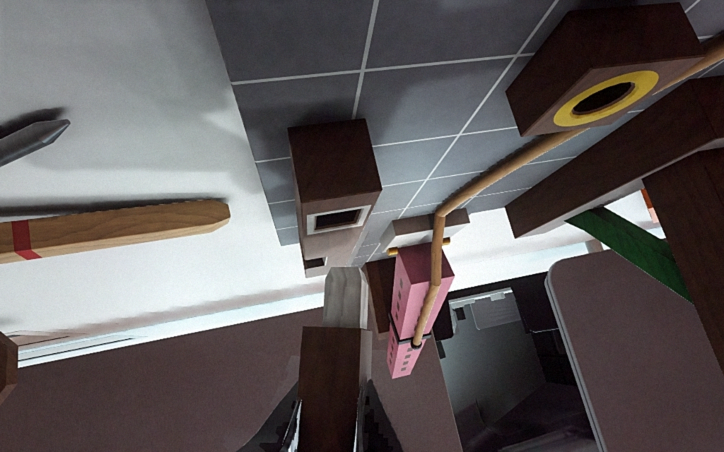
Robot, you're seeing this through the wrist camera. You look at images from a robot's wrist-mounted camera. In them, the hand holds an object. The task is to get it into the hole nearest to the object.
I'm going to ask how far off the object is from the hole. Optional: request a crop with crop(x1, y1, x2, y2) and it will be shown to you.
crop(170, 150, 470, 450)
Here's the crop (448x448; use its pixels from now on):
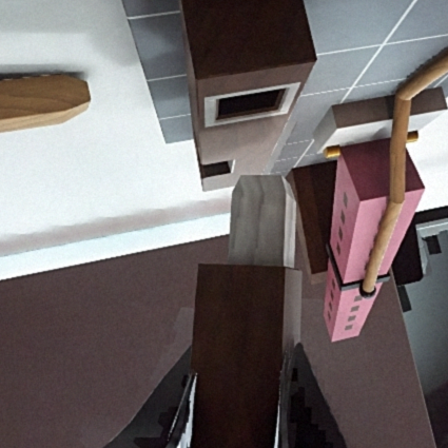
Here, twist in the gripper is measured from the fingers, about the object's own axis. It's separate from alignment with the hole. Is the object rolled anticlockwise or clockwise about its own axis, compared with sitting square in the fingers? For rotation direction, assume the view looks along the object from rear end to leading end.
Anticlockwise
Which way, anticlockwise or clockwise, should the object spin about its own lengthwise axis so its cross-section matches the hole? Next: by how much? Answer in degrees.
Clockwise, 16.8°
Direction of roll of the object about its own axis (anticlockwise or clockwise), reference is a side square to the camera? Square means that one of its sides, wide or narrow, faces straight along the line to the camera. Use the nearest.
Anticlockwise
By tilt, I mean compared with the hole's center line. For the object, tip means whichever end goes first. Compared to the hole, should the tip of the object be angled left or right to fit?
Left.
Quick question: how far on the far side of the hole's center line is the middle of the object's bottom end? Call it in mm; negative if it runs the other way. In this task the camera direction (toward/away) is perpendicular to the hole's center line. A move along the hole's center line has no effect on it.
12.8
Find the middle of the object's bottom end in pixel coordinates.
(266, 179)
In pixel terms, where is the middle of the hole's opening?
(249, 106)
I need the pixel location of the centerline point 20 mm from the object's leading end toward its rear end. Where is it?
(260, 290)
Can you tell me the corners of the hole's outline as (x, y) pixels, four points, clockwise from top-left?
(217, 99), (286, 88), (277, 111), (216, 121)
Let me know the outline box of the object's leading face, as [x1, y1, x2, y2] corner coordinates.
[237, 174, 292, 184]
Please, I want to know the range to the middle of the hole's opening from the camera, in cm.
10.1 cm
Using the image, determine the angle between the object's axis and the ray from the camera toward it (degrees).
80.0°
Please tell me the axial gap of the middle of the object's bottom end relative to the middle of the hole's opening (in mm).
11.2 mm
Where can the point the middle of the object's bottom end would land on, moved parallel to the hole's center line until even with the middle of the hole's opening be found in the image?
(254, 123)
